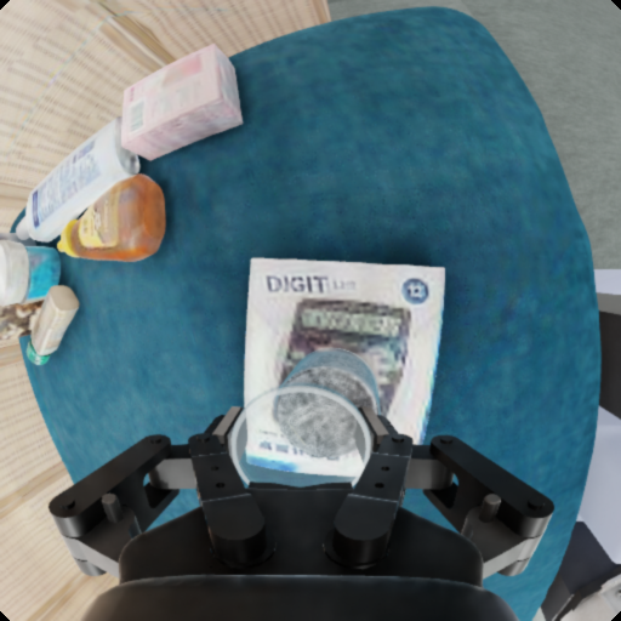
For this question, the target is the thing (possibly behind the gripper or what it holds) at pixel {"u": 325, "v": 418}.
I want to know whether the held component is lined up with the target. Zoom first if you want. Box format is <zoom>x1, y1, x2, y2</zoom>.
<zoom>200, 290, 410, 500</zoom>
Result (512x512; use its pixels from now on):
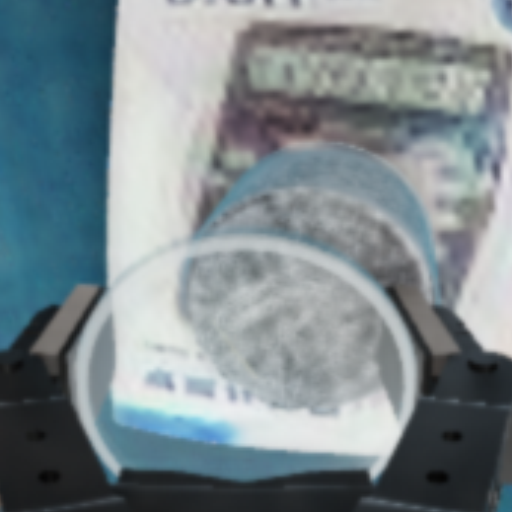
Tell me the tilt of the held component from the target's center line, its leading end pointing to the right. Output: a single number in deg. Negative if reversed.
-9
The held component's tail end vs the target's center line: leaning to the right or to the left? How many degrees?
Right, 9 degrees
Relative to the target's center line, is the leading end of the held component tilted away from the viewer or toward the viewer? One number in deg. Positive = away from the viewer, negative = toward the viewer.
8
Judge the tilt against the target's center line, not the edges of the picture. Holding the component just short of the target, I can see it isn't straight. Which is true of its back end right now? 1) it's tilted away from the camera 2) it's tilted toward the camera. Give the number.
2
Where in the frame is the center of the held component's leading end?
(246, 380)
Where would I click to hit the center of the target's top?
(305, 314)
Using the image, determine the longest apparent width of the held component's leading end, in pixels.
327 px
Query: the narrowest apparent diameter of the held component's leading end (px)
282 px
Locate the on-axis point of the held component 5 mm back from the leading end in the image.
(245, 393)
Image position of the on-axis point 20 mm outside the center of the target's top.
(291, 360)
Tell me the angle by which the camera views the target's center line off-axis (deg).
28 degrees
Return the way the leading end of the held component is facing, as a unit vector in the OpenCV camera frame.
[-0.02, -0.02, 1.00]
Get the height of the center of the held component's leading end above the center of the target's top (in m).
0.029 m
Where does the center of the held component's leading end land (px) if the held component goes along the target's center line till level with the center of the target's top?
(272, 311)
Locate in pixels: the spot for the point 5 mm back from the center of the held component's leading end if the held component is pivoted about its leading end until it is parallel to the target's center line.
(240, 395)
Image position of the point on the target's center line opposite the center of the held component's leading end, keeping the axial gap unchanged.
(284, 384)
